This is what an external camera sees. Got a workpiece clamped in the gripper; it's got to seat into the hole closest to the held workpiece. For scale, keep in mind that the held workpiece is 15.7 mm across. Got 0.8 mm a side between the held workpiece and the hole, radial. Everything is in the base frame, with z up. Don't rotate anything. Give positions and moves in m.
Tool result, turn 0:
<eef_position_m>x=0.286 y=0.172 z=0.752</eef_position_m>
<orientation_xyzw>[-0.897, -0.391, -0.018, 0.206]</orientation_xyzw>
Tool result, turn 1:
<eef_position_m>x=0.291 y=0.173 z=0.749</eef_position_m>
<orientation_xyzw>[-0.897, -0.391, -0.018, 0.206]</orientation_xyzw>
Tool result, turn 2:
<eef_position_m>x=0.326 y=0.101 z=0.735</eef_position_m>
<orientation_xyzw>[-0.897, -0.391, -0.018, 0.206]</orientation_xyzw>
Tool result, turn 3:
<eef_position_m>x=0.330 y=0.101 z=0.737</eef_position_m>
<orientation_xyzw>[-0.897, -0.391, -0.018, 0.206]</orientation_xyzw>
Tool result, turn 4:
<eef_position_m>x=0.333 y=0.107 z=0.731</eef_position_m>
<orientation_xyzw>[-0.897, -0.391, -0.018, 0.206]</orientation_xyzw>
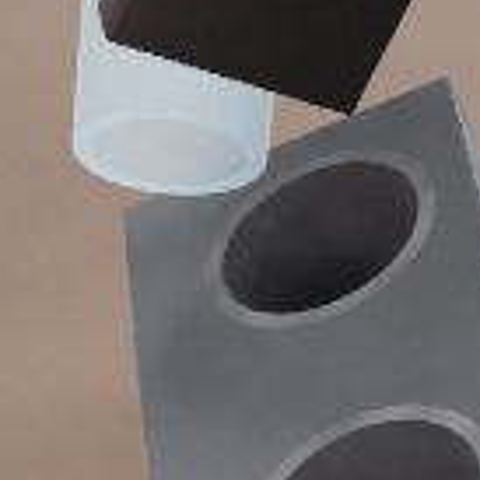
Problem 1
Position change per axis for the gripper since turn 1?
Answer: x=0.042 y=-0.066 z=-0.018

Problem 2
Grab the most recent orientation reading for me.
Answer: [-0.897, -0.391, -0.018, 0.206]
